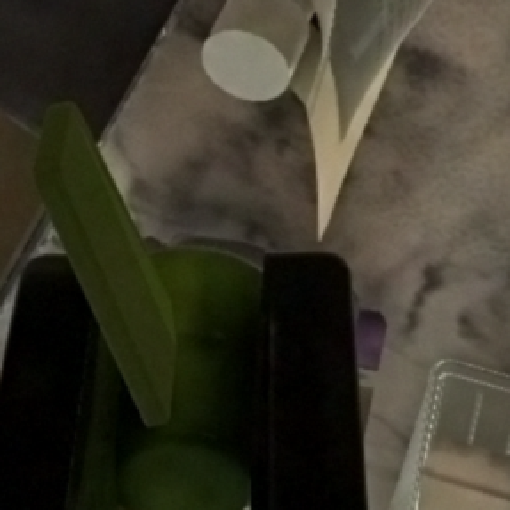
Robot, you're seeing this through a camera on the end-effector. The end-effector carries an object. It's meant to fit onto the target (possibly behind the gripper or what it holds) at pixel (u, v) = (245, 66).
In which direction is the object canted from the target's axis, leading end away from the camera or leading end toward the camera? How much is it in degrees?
Away, 14°

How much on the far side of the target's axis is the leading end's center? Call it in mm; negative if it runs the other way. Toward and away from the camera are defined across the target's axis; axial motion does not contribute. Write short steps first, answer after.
Leading end at (193, 303), target at (245, 66)
Gap along the axis ≈ 26.9 mm
Pushed straight on, it lands at (282, 107)
Its miss has a component of 20.7 px away from the camera
Scale that way ≈ 6.47 px/mm
Offset = 20.7 / 6.47 = 3.2 mm
=> 3.2

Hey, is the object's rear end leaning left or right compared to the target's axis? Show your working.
Leading end at (193, 303)
20 mm back along its center line: (179, 484)
If it were straight, that would be at (106, 492)
The difference has a component of 60.9 px right
At about 12.45 px/mm, that's 60.9 / 12.45 = 4.9 mm
Its rear end leans asin(4.9 / 20) = 14° that way, so its leading end points left
=> Right
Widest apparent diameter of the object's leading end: 186 px
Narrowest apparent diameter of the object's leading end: 133 px
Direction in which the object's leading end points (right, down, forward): [0.03, -0.55, 0.84]
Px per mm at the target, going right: 9.5
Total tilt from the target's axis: 20°
